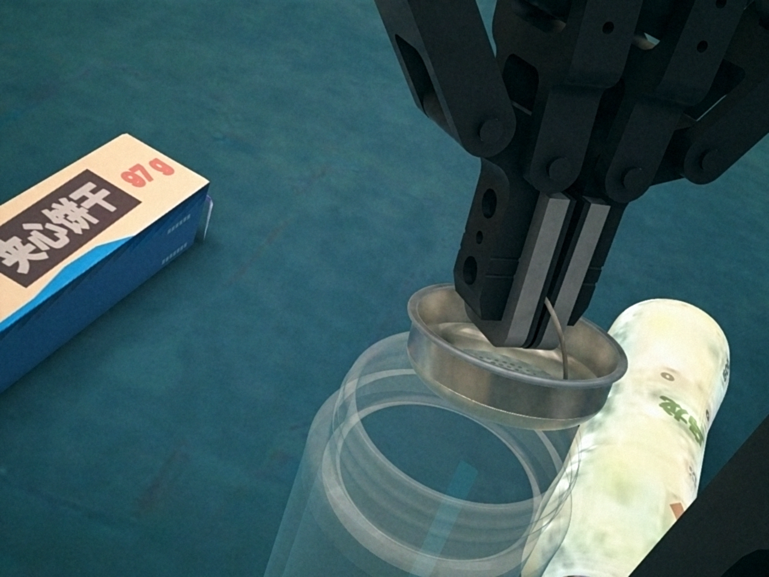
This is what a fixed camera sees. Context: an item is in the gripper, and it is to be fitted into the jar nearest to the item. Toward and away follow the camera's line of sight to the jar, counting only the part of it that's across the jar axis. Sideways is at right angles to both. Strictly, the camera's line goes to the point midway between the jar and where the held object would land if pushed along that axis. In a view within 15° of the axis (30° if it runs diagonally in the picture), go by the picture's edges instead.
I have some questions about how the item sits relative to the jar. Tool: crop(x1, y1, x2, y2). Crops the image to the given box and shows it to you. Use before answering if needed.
crop(250, 167, 660, 577)
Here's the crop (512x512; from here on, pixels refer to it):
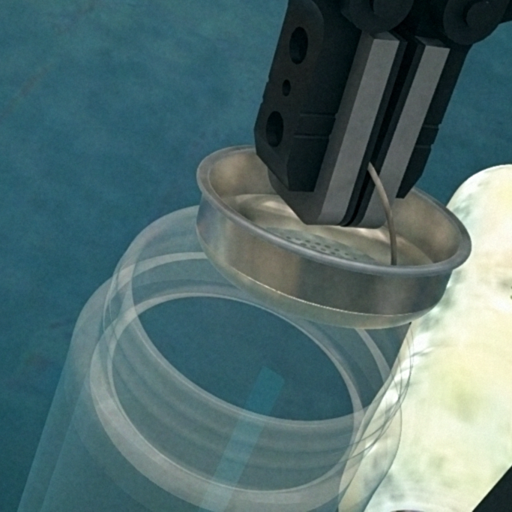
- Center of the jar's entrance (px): [269, 306]
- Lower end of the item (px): [312, 275]
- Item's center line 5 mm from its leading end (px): [320, 251]
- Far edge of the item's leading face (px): [333, 237]
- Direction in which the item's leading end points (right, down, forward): [-0.23, 0.91, 0.35]
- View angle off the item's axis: 67°
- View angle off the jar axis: 48°
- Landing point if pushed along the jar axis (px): [298, 306]
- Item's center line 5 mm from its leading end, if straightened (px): [321, 256]

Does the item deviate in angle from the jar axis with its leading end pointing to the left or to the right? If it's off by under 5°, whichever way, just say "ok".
Right

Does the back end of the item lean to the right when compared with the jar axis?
No

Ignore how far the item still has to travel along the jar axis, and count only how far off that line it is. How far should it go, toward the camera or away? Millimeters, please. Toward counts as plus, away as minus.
+3.5 mm

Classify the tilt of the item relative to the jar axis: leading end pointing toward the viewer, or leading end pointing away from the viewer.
Toward

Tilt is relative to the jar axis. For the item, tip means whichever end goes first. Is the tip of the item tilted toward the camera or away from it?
toward
